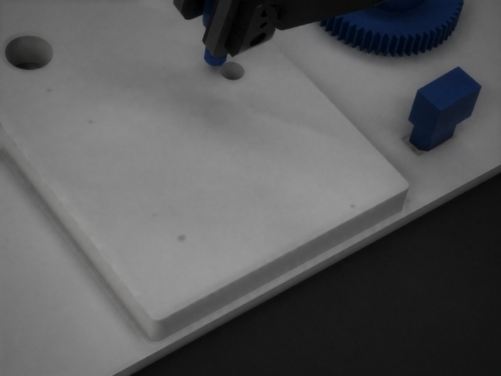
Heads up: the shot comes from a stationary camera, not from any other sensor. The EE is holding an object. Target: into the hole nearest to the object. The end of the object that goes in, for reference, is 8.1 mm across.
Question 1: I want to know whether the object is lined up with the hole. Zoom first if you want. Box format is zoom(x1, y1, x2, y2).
zoom(160, 10, 260, 110)
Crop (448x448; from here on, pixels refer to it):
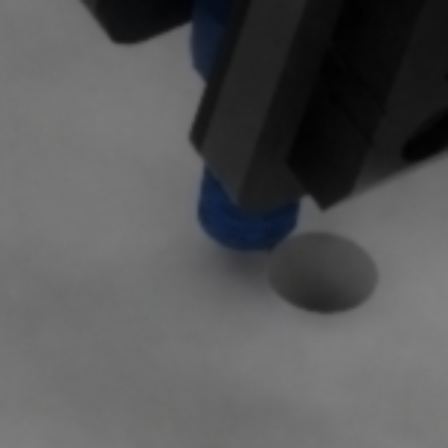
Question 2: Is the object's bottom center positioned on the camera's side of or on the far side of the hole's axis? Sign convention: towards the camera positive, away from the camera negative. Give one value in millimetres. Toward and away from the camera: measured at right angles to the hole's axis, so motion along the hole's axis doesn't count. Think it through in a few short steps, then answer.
Bottom at (247, 212), hole at (321, 271)
Gap along the axis ≈ 3.8 mm
Pushed straight in, it lands at (243, 245)
Its miss has a component of 14.2 px away from the camera
Scale that way ≈ 8.86 px/mm
Offset = 14.2 / 8.86 = 1.6 mm
So: -1.6
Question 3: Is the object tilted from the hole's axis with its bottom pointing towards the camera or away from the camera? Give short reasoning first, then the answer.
Bottom at (247, 212)
10 mm back along its center line: (259, 136)
If it were straight, that would be at (259, 124)
The difference has a component of 11.3 px towards the camera
At about 8.89 px/mm, that's 11.3 / 8.89 = 1.3 mm
Its back end leans asin(1.3 / 10) = 7° that way, so its bottom points away from the camera
So: Away
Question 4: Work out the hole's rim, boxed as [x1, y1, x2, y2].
[267, 231, 376, 311]
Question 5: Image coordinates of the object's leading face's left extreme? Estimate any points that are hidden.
(196, 204)
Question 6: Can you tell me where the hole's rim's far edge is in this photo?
(327, 231)
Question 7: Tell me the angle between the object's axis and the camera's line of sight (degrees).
37°
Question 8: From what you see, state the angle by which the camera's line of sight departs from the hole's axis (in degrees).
44°
